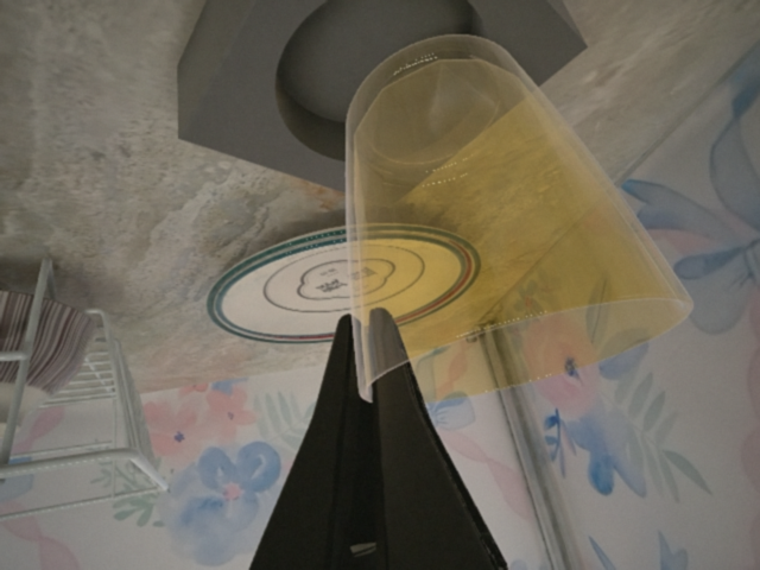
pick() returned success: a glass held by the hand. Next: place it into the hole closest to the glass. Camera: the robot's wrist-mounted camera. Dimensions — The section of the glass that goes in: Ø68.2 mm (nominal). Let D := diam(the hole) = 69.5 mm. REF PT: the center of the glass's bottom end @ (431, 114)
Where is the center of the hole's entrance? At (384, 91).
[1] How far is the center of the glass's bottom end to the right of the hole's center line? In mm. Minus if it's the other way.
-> +12.7

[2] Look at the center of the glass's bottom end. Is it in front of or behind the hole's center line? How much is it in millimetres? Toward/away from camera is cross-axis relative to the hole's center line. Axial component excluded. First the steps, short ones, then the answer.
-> Leading end at (431, 114), hole at (384, 91)
Gap along the axis ≈ 1.3 mm
Pushed straight in, it lands at (430, 111)
Its miss has a component of 35.6 px away from the viewer
Scale that way ≈ 2.2 px/mm
Offset = 35.6 / 2.2 = 16.2 mm
So: 16.2 mm behind

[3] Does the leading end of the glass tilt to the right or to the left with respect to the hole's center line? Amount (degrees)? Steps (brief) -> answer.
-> Leading end at (431, 114)
50 mm back along its center line: (471, 234)
If it were straight, that would be at (470, 236)
The difference has a component of 1.5 px to the right
At about 3.36 px/mm, that's 1.5 / 3.36 = 0.4 mm
Its rear end leans asin(0.4 / 50) = 0° that way
So: 0°

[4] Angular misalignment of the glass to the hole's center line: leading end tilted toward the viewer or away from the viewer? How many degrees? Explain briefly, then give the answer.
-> If it were straight, the glass would be seen about 48° from end-on
It's seen about 47° from end-on
Its rear end leans 48 - 47 = 1° toward the viewer, so its leading end points away from the viewer
So: 1° away

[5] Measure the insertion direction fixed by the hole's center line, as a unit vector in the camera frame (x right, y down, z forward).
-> [-0.19, -0.90, 0.39]

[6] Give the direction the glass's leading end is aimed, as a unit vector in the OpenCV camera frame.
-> [-0.20, -0.89, 0.41]
